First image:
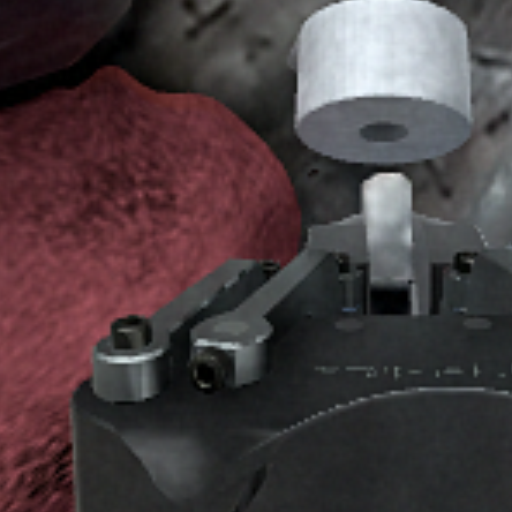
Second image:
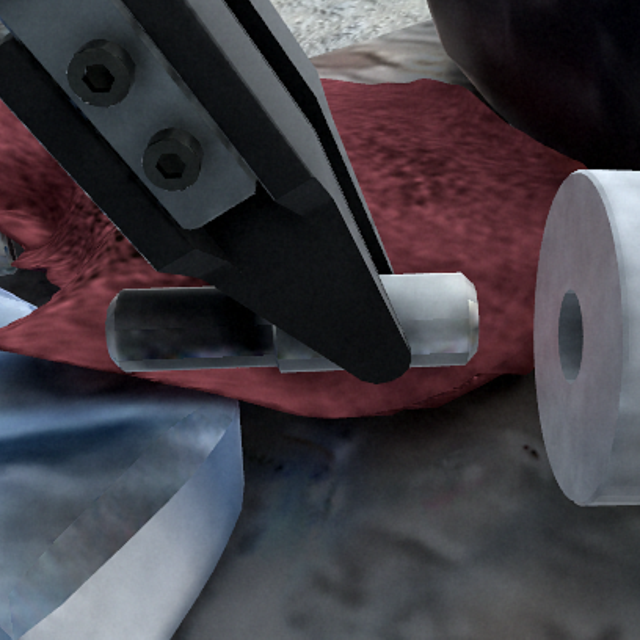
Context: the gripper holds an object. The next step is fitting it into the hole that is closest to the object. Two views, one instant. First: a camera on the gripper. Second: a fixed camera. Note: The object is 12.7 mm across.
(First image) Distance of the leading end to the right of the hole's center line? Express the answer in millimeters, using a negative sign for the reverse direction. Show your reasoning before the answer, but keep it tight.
Leading end at [386, 178], hole at [383, 132]
Gap along the axis ≈ 14.5 mm
Pushed straight in, it lands at [386, 127]
Its miss has a component of 2.5 px to the right
Scale that way ≈ 3.71 px/mm
Offset = 2.5 / 3.71 = 0.7 mm
So: 0.7
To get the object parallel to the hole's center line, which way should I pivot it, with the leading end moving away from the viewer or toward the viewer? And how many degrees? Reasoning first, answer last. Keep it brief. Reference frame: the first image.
If it were straight, the object would be seen about 70° from end-on
It's seen about 72° from end-on
Its back end leans 72 - 70 = 2° away from the viewer, so its leading end points toward the viewer
So: away, 2 degrees
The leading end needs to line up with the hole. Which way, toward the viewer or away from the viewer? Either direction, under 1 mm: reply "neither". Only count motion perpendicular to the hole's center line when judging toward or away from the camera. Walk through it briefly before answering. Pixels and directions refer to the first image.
The first image: leading end at [386, 178], hole at [383, 132]
The second image: leading end at [473, 318], hole at [570, 336]
Let g be the gap along the axis, d the offset away from the first image's camera, and s the offset to the right in the first image
s ≈ 0.7 mm
In the first image it looks 12.0 mm out along the axis: 0.92 g + 0.39 d = 12.0
In the second image it looks -2.5 mm across the axis (down is positive): 0.85 d + 0.52 s = -2.5
Solving: g = 14.5 mm, d = -3.4 mm
So: away
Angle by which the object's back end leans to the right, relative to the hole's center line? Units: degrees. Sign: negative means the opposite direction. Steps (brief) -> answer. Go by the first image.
Leading end at [386, 178]
30 mm back along its center line: [388, 295]
If it were straight, that would be at [387, 293]
The difference has a component of 1.6 px to the right
At about 4.06 px/mm, that's 1.6 / 4.06 = 0.4 mm
Its back end leans asin(0.4 / 30) = 1° that way, so its leading end points to the left
So: 1
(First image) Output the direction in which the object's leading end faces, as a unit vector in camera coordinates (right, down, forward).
[-0.01, -0.91, 0.42]
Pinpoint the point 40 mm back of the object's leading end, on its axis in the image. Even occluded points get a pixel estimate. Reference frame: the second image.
[181, 329]
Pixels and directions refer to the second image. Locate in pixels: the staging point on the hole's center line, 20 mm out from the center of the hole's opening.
[432, 335]
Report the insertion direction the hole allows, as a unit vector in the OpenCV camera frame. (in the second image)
[0.99, 0.01, 0.11]
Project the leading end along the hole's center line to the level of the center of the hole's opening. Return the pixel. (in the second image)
[574, 319]
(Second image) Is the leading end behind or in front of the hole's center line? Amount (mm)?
in front, 2.3 mm
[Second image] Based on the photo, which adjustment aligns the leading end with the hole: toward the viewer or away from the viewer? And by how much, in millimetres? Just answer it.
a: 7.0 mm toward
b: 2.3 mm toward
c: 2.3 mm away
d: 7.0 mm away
c
